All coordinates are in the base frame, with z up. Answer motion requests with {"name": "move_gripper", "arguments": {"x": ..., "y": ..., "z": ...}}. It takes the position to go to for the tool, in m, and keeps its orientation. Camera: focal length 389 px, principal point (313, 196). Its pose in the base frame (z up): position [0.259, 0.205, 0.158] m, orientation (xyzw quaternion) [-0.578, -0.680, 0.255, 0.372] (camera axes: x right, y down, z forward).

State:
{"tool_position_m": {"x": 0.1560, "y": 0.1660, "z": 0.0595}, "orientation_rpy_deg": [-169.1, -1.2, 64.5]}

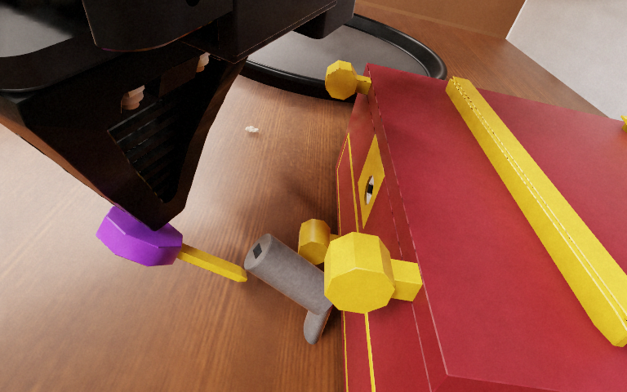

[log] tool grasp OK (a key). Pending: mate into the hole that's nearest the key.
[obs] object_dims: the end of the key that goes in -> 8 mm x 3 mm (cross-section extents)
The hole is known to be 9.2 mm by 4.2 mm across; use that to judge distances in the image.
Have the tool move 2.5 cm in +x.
{"name": "move_gripper", "arguments": {"x": 0.1810, "y": 0.1660, "z": 0.0595}}
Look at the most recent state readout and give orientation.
[-169.1, -1.2, 64.5]
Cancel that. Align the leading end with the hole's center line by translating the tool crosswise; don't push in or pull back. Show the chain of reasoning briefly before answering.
Now at {"x": 0.1560, "y": 0.1660, "z": 0.0595}
Move by {"x": -0.0122, "y": 0.0016, "z": 0.0026}
x: 0.1560 - 0.0122 = 0.1438
y: 0.1660 + 0.0016 = 0.1676
z: 0.0595 + 0.0026 = 0.0621
Answer: {"name": "move_gripper", "arguments": {"x": 0.1438, "y": 0.1676, "z": 0.0621}}
